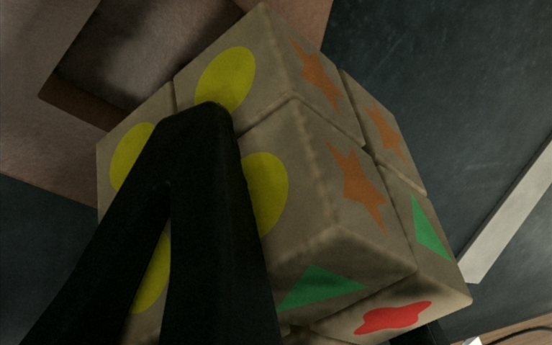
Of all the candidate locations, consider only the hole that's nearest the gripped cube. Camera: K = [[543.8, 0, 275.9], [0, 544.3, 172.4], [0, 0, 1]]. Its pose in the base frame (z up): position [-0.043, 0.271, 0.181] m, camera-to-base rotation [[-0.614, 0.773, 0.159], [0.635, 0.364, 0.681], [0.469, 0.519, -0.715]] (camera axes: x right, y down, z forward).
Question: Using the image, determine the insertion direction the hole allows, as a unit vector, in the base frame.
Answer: [0.00, 0.00, -1.00]
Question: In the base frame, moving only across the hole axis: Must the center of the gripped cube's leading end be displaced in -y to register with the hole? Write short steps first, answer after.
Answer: Move right ≈ -4.9 mm, along [-0.70, 0.72, 0.00]
Move down in the image ≈ 2.0 mm, along [0.72, 0.70, 0.00]
y: -4.9 × 0.72 + 2.0 × 0.7 = -2.1 mm
So: yes
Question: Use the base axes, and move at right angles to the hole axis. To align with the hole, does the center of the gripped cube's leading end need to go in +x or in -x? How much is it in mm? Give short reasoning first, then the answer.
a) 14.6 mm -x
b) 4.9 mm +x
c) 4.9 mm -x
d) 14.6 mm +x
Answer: Move right ≈ -4.9 mm, along [-0.70, 0.72, 0.00]
Move down in the image ≈ 2.0 mm, along [0.72, 0.70, 0.00]
x: -4.9 × -0.7 + 2.0 × 0.72 = 4.9 mm
So: b
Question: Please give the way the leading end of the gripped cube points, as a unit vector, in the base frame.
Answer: [-0.41, -0.03, -0.91]
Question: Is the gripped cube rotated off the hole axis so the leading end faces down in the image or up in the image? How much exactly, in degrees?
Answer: up, 18 deg
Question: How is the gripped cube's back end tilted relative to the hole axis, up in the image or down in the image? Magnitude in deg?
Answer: down, 18 deg
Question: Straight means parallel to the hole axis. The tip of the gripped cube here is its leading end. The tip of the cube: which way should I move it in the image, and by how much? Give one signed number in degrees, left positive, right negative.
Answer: 15°
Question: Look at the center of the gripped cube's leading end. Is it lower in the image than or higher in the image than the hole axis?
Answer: higher
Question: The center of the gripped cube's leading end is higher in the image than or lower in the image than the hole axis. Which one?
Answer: higher
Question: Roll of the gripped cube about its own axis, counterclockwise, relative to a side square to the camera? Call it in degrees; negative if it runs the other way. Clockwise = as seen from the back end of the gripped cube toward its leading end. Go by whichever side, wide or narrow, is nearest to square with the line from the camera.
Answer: 33
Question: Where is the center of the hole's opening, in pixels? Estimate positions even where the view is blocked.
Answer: [170, 65]
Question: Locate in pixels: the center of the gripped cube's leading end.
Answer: [251, 124]
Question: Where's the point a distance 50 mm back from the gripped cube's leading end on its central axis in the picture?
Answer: [299, 333]
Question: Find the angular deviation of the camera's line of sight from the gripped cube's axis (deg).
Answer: 50 deg
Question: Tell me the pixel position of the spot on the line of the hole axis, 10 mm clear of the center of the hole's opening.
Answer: [182, 79]
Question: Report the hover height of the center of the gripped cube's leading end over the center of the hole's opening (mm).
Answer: 43.4 mm
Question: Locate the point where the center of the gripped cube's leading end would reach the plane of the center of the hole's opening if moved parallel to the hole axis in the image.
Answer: [186, 55]
